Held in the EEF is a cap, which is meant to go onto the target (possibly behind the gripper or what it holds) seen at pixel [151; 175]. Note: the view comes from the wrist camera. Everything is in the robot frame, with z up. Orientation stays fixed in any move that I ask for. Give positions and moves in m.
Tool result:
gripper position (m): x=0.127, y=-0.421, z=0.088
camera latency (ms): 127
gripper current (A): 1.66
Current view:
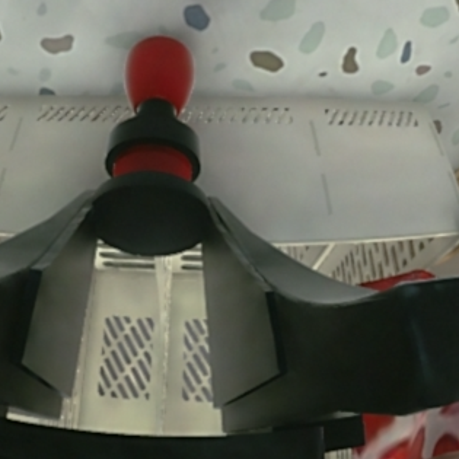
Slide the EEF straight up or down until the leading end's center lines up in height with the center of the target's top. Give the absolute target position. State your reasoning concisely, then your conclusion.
Now at x=0.127, y=-0.421, z=0.088
Move by x=0.000, y=0.000, z=-0.024
x: 0.127 + 0.000 = 0.127
y: -0.421 + 0.000 = -0.421
z: 0.088 - 0.024 = 0.064
Final answer: x=0.127, y=-0.421, z=0.064
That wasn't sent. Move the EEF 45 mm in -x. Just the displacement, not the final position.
x=-0.045, y=0.000, z=0.000
